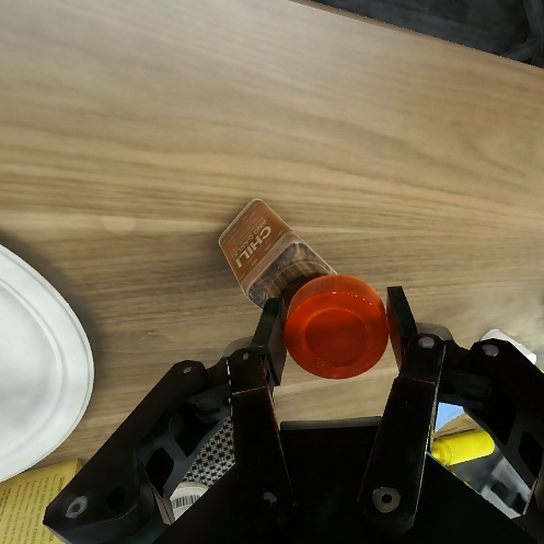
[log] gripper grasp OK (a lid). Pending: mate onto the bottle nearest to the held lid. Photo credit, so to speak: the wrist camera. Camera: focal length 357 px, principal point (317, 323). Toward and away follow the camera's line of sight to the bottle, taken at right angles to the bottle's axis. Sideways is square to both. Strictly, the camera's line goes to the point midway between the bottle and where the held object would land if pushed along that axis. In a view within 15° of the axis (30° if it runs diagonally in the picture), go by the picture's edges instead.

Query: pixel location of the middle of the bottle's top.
(309, 306)
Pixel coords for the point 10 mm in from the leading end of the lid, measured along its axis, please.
(335, 331)
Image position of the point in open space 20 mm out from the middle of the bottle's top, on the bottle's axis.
(326, 327)
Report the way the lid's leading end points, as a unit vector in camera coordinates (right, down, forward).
[0.07, -0.50, 0.87]
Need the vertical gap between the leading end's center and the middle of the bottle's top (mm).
21.6 mm
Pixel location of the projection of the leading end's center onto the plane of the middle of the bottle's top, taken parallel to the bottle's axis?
(317, 297)
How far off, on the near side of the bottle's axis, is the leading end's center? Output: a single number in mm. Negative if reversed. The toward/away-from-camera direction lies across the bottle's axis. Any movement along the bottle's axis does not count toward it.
+1.2
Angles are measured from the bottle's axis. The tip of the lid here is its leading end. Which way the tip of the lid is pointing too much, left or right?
It points too much to the right.
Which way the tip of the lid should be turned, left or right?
It should be turned to the left.
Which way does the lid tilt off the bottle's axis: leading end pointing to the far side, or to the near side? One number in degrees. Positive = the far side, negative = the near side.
+19
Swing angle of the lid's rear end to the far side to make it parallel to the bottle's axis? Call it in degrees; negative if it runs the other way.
+19
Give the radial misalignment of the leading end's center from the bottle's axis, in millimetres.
5.9 mm
